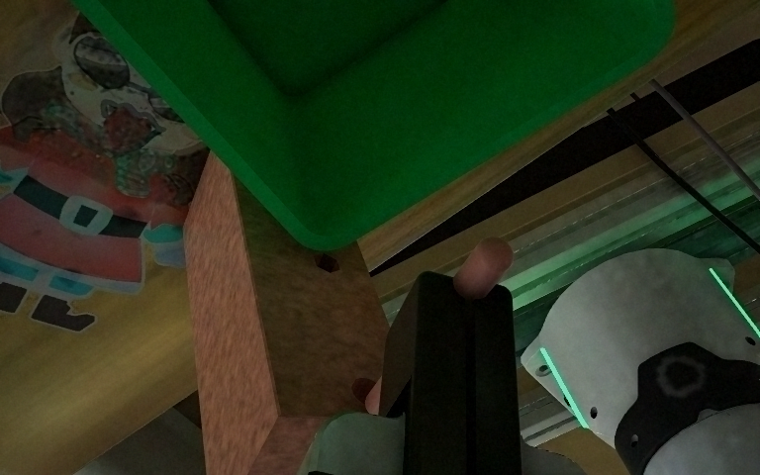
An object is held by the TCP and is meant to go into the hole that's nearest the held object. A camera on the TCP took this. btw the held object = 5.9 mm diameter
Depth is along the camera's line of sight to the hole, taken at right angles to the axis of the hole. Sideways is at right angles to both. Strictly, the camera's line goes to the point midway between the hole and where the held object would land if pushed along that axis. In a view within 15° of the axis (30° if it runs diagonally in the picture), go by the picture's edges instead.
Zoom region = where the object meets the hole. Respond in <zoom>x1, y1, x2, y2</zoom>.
<zoom>330, 350, 450, 470</zoom>
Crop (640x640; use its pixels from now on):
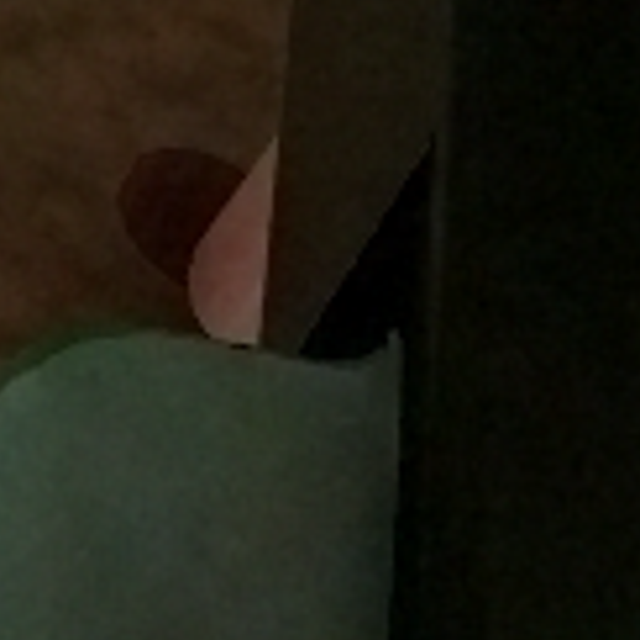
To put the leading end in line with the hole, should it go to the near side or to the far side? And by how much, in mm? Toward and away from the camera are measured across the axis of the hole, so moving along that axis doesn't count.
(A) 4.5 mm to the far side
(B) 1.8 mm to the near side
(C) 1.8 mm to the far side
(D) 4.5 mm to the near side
A
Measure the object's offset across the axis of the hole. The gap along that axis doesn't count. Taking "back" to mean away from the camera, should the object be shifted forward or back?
back
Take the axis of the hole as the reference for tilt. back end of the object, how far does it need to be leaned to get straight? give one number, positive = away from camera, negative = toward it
+22°
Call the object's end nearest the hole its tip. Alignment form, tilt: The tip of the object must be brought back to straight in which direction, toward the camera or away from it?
The tip must be brought back 22° toward the camera.
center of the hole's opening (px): [206, 223]
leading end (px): [246, 300]
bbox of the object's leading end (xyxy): [178, 233, 313, 369]
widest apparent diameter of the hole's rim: 194 px
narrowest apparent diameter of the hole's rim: 129 px
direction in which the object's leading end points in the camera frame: [-0.28, 0.54, 0.79]
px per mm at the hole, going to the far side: 15.6
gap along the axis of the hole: 1.6 mm
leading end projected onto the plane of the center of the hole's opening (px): [230, 325]
